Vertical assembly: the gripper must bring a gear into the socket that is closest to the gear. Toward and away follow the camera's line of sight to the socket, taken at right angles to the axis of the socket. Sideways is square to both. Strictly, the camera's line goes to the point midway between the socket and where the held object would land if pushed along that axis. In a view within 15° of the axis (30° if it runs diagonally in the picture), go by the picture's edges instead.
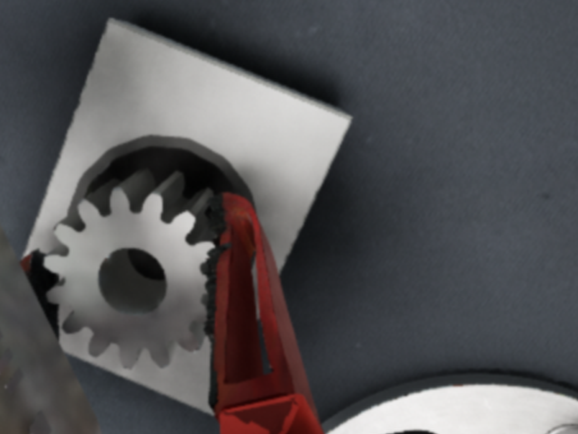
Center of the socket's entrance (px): x=161, y=232
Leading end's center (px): x=157, y=251
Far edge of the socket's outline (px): x=126, y=305
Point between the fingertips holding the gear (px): x=140, y=241
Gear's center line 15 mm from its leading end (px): x=142, y=268
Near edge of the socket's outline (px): x=198, y=154
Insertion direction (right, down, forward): [0.14, -0.24, 0.96]
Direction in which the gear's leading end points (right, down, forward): [0.24, -0.27, 0.93]
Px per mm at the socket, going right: 3.9
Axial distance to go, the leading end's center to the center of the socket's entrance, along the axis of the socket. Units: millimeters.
Can't tell exactly from nearly end-on: roughly 0 to 17 mm. A look from the side would help.
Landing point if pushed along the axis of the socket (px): x=159, y=246
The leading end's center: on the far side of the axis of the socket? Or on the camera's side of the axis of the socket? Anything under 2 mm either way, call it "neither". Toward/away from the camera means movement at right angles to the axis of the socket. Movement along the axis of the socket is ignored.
Far side
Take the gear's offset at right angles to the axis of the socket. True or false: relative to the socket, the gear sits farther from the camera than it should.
True
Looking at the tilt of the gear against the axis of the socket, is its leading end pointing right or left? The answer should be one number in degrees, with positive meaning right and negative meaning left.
5
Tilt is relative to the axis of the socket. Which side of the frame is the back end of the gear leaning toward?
Left
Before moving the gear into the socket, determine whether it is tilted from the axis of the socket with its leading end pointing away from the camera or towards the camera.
Towards
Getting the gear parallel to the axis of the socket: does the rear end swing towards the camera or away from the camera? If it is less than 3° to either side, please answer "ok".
Towards
